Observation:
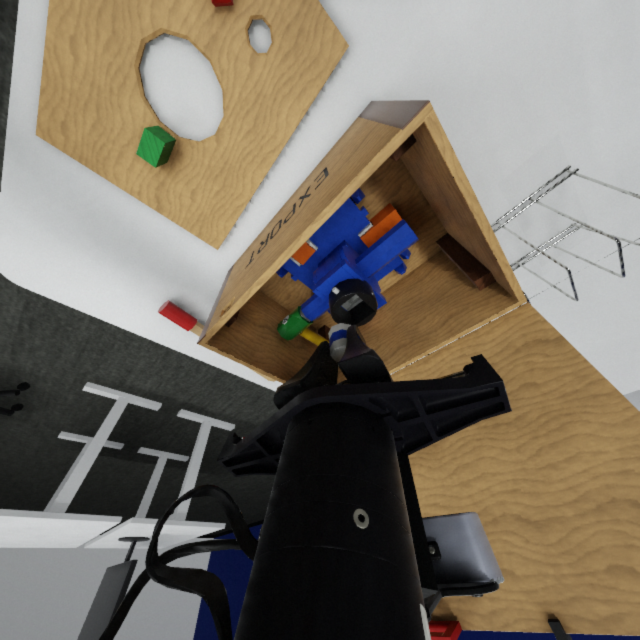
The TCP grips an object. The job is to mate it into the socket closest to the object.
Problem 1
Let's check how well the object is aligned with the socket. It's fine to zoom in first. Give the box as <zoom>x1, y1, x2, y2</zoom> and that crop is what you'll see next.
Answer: <zoom>260, 260, 400, 400</zoom>
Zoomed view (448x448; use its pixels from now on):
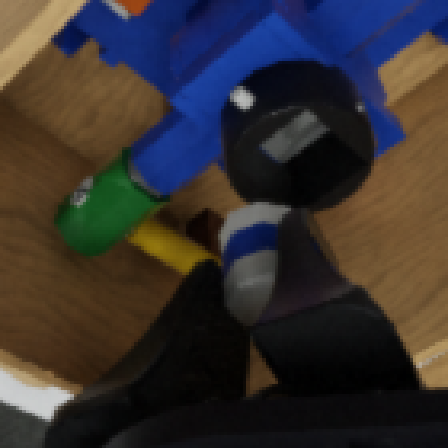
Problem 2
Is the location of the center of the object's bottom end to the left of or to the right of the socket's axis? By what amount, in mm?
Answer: 15.9 mm left
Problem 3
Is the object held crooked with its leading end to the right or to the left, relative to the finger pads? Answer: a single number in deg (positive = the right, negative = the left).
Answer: 0
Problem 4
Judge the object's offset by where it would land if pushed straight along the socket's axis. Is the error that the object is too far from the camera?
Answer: Yes
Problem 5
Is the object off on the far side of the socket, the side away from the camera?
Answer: Yes
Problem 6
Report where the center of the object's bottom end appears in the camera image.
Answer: [259, 226]
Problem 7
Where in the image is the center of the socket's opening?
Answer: [302, 164]
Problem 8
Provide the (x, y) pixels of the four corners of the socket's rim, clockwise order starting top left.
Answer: [233, 165], [307, 109], [369, 164], [297, 213]
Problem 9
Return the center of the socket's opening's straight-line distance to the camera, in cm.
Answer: 23.3 cm
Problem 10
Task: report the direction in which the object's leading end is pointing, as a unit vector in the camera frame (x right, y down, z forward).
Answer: [-0.03, -0.68, 0.74]
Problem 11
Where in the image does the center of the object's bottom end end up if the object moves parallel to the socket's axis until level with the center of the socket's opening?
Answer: [252, 184]
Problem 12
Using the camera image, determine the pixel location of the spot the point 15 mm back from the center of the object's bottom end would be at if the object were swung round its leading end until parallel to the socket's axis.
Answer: [266, 264]
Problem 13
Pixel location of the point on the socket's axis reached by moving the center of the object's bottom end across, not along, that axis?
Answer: [312, 206]
